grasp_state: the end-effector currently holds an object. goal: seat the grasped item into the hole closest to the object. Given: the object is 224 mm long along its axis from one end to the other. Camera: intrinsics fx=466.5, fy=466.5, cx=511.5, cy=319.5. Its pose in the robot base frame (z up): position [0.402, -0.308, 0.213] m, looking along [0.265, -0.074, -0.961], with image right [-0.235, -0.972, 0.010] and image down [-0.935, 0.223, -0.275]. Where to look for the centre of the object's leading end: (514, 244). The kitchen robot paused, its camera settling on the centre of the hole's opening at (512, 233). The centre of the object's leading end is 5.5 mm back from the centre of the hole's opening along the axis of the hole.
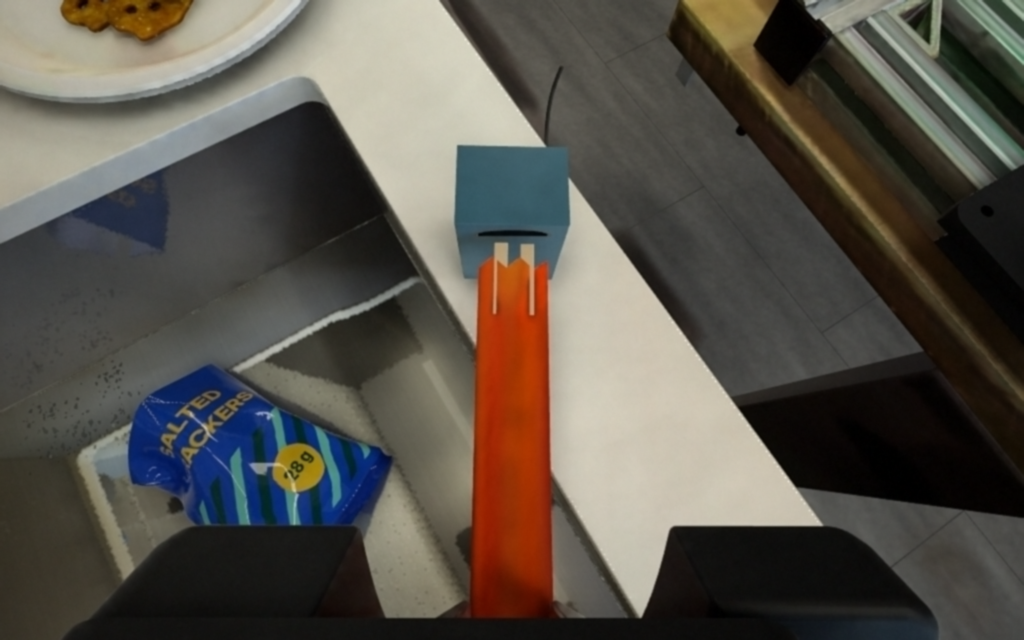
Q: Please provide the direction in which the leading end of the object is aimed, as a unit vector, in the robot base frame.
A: [0.97, -0.24, 0.00]

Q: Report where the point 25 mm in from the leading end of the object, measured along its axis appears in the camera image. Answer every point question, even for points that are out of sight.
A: (513, 307)

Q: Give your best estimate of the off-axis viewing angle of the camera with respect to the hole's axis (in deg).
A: 64

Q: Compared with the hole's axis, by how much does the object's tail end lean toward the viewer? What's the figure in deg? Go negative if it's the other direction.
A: 0

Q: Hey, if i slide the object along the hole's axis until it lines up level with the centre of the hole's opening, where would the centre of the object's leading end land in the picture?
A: (514, 231)

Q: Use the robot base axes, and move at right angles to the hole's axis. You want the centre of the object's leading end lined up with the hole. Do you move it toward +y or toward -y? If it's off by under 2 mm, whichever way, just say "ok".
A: ok

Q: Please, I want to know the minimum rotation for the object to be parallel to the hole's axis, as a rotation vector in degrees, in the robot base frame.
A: [0, 0, 1]

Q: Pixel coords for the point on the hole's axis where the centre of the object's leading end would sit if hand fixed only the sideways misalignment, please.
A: (512, 246)

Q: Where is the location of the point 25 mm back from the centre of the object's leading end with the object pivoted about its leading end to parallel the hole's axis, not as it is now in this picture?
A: (514, 307)

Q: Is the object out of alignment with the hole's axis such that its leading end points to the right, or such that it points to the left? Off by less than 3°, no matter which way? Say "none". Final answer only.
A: none

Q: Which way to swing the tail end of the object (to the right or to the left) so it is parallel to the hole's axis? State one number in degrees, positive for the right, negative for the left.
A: 1

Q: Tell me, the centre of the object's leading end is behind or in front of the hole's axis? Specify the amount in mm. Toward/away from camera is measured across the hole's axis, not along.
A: 1.5 mm in front

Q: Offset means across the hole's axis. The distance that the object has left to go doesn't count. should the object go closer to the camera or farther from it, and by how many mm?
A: farther from the camera, 1.5 mm

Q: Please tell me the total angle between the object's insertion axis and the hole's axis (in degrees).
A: 1
